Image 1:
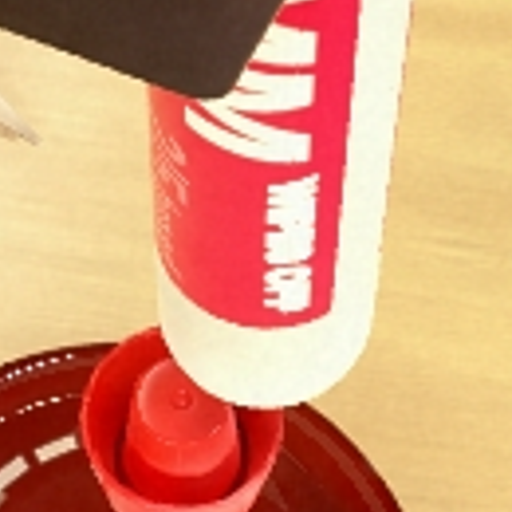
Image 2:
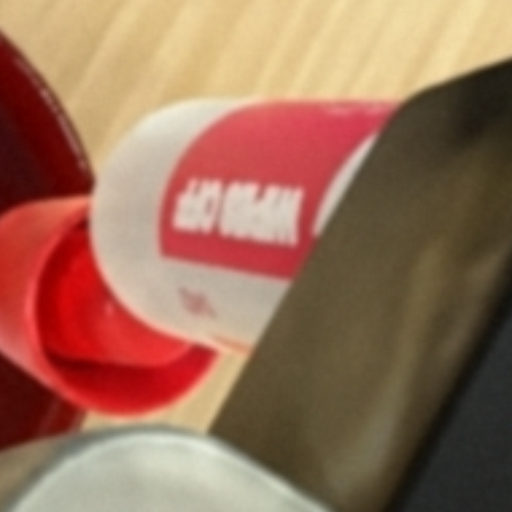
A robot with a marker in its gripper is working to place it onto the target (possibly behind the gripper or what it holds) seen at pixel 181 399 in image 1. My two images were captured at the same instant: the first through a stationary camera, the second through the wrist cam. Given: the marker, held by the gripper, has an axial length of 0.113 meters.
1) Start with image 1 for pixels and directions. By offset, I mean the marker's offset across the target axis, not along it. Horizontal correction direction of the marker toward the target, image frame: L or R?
L

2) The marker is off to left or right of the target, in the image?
Right

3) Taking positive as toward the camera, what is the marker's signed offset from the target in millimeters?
-4.7 mm

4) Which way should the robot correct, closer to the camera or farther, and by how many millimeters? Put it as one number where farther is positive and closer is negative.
-4.7 mm

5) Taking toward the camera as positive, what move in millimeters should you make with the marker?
4.7 mm

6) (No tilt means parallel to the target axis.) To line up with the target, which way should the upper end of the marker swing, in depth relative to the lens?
Toward the lens

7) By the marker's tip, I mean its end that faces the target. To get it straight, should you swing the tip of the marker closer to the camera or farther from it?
farther

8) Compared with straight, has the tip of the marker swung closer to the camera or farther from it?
closer

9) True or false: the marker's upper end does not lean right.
true
